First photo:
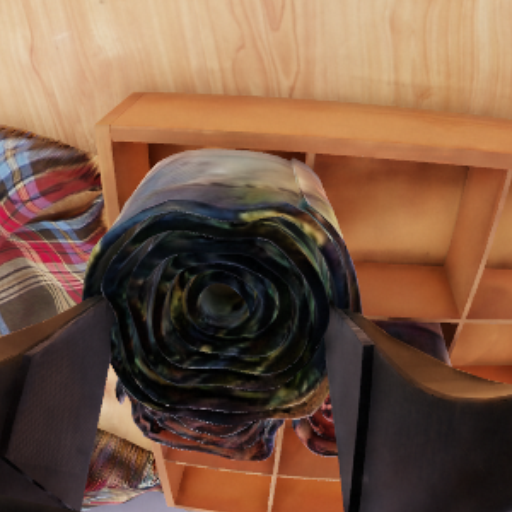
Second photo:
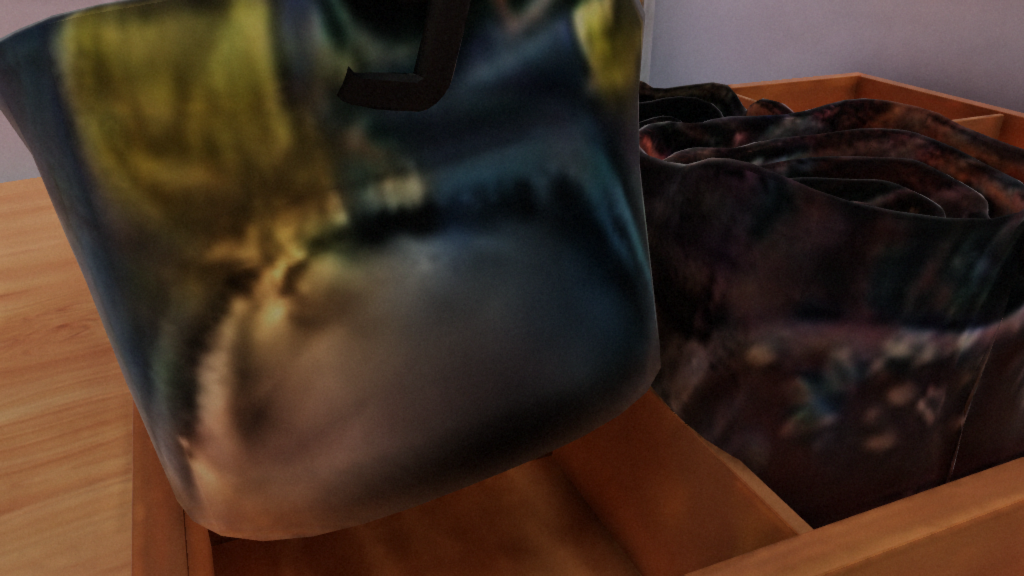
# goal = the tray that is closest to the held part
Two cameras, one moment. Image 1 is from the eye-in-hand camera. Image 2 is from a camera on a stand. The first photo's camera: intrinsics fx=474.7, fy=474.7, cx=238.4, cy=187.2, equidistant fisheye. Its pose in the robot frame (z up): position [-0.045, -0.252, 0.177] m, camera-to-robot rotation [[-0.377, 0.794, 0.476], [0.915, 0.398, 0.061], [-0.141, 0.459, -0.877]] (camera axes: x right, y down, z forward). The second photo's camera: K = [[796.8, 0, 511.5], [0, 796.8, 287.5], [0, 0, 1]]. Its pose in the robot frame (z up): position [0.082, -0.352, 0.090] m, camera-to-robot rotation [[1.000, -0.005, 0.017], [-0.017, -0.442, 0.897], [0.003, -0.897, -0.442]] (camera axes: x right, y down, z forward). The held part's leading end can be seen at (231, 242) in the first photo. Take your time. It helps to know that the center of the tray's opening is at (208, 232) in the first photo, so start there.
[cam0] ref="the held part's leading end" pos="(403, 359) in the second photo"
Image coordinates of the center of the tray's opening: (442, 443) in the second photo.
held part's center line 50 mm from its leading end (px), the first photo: (223, 311)
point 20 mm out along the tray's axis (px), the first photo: (198, 259)
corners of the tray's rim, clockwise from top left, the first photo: (111, 139), (309, 151), (294, 310), (131, 292)
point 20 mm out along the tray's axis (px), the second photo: (438, 339)
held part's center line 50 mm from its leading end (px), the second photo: (326, 66)
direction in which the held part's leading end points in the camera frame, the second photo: [0.17, 0.90, 0.40]
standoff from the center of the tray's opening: 1.0 cm
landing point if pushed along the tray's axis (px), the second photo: (407, 409)
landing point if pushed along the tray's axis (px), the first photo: (235, 229)
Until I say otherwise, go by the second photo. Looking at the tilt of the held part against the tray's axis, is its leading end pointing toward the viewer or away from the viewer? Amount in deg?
toward, 3°
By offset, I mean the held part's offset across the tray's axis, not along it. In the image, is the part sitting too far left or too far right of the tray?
Left
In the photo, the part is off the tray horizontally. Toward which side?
The left side
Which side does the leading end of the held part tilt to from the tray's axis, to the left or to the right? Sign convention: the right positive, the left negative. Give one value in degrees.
+10
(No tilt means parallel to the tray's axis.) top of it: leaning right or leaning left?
left
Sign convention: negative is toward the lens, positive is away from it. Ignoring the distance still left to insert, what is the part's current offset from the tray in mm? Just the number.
11
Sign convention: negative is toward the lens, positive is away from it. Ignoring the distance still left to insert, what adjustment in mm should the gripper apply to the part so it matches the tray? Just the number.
-11
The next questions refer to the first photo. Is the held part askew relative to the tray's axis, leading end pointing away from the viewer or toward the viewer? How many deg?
away, 10°
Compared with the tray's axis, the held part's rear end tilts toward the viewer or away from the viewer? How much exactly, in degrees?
toward, 10°
